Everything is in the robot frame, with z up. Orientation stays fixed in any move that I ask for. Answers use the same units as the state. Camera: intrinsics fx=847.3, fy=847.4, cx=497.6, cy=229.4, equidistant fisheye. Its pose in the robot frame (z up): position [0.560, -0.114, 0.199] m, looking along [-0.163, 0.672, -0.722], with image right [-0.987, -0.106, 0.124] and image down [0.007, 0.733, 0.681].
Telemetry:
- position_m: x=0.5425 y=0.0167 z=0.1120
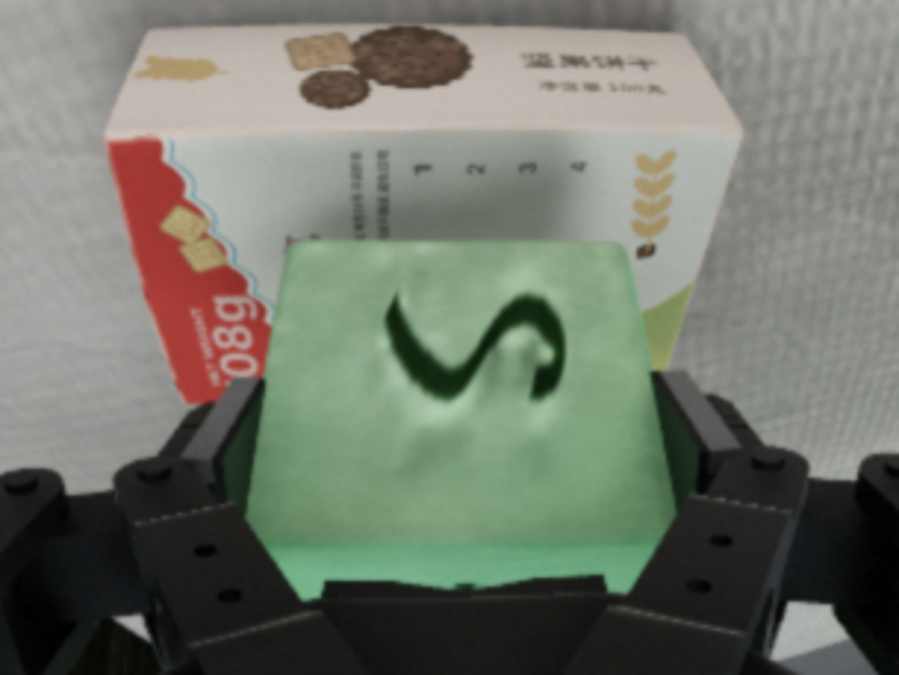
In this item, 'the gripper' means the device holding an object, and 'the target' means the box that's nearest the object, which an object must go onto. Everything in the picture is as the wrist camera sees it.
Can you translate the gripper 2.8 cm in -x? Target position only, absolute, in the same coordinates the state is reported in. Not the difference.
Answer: x=0.5145 y=0.0167 z=0.1120
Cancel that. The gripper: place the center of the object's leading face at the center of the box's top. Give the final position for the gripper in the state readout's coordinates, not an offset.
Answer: x=0.5478 y=0.0226 z=0.0884
